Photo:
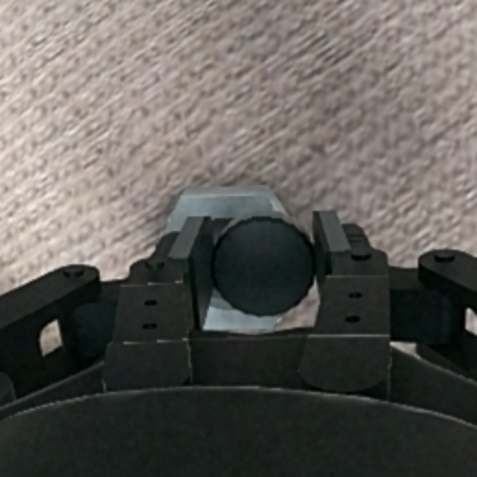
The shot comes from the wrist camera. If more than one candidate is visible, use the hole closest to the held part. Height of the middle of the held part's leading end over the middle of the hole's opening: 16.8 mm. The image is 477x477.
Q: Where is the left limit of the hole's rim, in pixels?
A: (178, 254)
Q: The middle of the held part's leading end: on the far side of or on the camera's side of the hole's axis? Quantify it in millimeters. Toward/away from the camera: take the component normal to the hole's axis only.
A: Camera's side, 11.3 mm
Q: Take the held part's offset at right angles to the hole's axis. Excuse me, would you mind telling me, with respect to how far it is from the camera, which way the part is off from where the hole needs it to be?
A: Too near the camera
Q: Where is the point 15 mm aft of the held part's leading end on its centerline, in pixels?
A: (263, 268)
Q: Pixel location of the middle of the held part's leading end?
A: (264, 258)
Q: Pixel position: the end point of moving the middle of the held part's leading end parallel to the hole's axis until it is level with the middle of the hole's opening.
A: (266, 242)
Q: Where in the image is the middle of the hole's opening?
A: (227, 265)
